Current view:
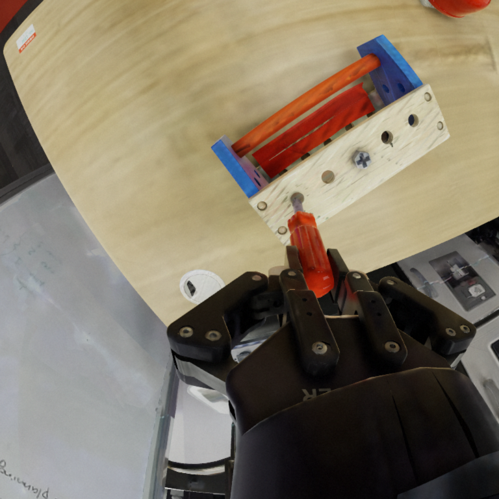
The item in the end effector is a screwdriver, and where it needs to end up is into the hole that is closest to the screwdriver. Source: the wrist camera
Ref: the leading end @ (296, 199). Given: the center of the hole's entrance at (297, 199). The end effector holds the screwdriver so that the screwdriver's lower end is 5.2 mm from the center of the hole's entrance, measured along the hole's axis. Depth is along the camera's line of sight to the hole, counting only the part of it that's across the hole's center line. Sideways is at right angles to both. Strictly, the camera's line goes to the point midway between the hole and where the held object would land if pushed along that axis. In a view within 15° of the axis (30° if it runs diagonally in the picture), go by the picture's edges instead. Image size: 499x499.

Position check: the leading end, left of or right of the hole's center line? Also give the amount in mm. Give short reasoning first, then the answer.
Leading end at (296, 199), hole at (297, 199)
Gap along the axis ≈ 5.2 mm
Pushed straight in, it lands at (295, 197)
Its miss has a component of 1.6 px left
Scale that way ≈ 0.93 px/mm
Offset = 1.6 / 0.93 = 1.7 mm
Final answer: 1.7 mm left

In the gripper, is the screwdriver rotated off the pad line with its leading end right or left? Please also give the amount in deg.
0°

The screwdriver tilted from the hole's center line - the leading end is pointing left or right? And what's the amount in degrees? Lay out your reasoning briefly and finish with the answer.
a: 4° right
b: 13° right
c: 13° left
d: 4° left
Leading end at (296, 199)
50 mm back along its center line: (301, 221)
If it were straight, that would be at (305, 220)
The difference has a component of 4.0 px left
At about 1.14 px/mm, that's 4.0 / 1.14 = 3.5 mm
Its tail end leans asin(3.5 / 50) = 4° that way, so its leading end points right
Final answer: a

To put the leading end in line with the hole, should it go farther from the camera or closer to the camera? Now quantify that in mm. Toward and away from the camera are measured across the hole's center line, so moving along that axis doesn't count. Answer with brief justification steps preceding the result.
Leading end at (296, 199), hole at (297, 199)
Gap along the axis ≈ 5.2 mm
Pushed straight in, it lands at (295, 197)
Its miss has a component of 2.0 px closer to the camera
Scale that way ≈ 0.87 px/mm
Offset = 2.0 / 0.87 = 2.3 mm
Final answer: 2.3 mm farther
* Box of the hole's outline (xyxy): [290, 192, 304, 205]
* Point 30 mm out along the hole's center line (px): (302, 210)
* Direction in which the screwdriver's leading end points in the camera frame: [0.07, -0.55, 0.83]
